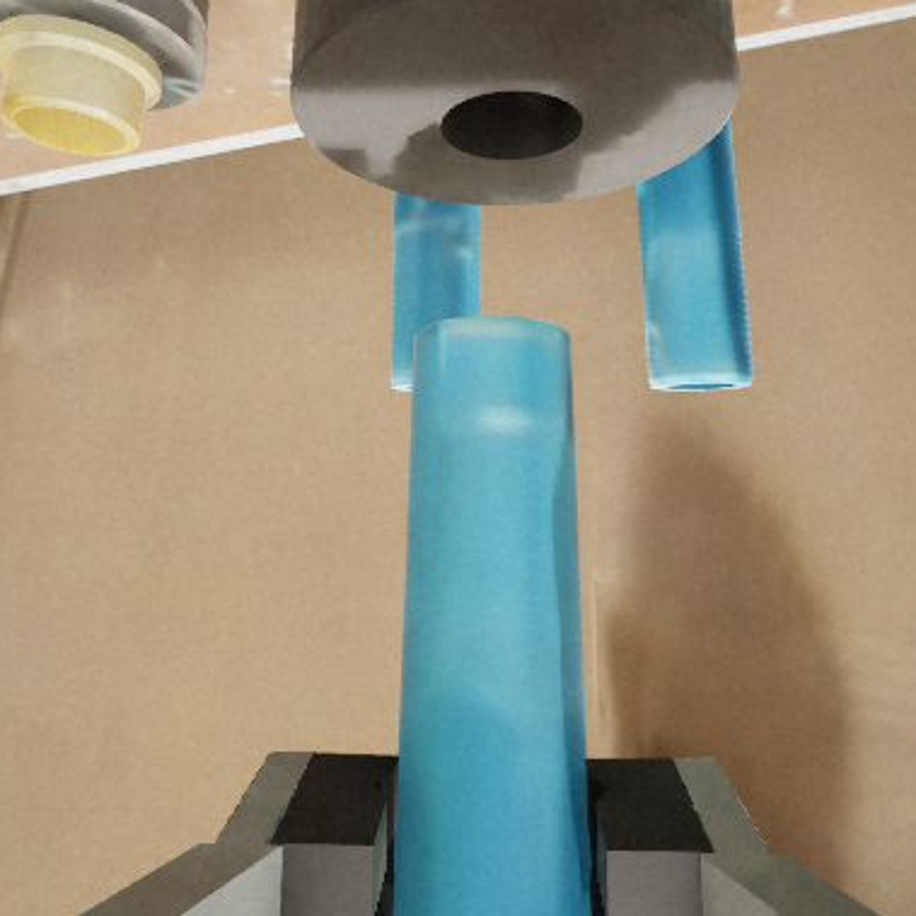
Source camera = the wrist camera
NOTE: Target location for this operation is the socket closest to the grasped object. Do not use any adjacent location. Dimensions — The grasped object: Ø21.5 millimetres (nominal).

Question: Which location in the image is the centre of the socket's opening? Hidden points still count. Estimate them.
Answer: (511, 128)
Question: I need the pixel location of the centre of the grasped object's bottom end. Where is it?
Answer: (492, 337)
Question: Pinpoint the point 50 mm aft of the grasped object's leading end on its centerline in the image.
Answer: (492, 759)
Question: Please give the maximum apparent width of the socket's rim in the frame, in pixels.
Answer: 143 px
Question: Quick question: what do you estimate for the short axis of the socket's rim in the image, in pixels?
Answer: 68 px
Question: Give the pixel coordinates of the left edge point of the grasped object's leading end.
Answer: (414, 337)
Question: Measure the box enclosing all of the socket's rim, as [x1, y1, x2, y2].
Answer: [440, 91, 583, 159]
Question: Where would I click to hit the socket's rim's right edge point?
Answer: (583, 127)
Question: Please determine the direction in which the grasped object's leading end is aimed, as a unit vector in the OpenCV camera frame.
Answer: [0.01, -0.95, 0.31]
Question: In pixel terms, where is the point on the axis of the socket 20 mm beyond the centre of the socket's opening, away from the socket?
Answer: (513, 249)
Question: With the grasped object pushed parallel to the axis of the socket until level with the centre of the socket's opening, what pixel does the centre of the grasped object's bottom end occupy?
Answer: (490, 110)
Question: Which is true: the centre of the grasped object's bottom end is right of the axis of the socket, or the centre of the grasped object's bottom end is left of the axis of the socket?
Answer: left
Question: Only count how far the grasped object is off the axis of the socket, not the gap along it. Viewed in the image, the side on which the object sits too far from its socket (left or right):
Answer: Left
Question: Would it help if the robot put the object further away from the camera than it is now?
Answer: Yes
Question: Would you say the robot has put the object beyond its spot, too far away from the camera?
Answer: No
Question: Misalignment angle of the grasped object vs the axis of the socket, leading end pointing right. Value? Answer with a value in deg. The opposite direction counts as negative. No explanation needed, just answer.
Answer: 0
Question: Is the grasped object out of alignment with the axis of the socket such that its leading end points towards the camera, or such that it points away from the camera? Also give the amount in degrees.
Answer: away, 5 deg
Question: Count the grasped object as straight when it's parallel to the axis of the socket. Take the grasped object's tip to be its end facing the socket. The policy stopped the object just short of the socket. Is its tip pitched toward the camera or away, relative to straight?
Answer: Its tip is pitched away from the camera.
